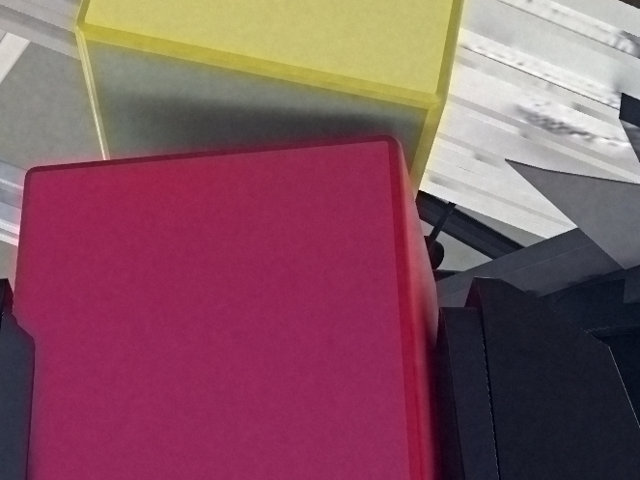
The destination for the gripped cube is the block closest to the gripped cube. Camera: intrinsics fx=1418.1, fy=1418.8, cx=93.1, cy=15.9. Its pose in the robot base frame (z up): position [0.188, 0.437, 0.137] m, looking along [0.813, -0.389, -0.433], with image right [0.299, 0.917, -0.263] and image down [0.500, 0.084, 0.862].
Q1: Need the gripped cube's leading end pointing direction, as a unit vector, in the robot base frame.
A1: [0.05, -0.23, -0.97]

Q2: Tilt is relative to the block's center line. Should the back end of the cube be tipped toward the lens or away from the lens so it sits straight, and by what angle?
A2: Away from the lens, 7°

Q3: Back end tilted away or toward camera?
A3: toward

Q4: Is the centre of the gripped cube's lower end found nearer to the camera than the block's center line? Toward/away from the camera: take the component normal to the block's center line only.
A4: no

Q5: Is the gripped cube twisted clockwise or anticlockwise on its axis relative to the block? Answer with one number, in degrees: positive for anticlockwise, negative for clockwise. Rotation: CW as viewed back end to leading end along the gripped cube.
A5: 13

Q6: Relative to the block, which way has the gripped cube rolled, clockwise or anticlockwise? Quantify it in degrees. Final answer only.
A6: anticlockwise, 13 degrees

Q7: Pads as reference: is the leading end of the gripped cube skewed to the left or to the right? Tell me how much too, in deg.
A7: 0 degrees

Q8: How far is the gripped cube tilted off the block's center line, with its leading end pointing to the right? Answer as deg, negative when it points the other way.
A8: -12

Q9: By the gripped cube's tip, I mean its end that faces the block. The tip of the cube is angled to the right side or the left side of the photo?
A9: It is angled to the left side.

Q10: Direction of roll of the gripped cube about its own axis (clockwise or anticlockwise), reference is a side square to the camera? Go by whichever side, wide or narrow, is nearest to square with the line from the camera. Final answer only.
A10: anticlockwise

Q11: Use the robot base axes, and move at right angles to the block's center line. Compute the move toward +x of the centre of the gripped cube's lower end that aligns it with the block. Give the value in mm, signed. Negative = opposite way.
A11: -4.9

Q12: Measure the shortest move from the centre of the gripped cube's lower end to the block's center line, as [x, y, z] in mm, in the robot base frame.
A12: [-4.9, 0.8, 0.0]

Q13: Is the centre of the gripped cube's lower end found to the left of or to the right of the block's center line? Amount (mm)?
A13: right, 0.7 mm

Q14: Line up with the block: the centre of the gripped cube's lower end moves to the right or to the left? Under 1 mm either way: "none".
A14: none

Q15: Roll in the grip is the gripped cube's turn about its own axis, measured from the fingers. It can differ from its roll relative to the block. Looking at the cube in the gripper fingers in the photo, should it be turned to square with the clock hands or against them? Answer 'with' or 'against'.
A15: with

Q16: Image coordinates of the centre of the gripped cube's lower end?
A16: (240, 223)

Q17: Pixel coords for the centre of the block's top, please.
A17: (251, 143)

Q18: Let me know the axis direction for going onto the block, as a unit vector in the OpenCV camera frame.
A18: [0.26, -0.86, 0.43]

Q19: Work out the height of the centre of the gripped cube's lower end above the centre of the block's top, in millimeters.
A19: 5.5 mm

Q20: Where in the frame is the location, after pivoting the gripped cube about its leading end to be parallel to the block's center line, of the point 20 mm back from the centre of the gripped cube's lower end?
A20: (186, 452)

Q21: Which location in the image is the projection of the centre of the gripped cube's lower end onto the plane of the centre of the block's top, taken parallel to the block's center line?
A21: (254, 165)

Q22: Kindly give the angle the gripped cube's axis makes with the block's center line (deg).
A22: 14 degrees
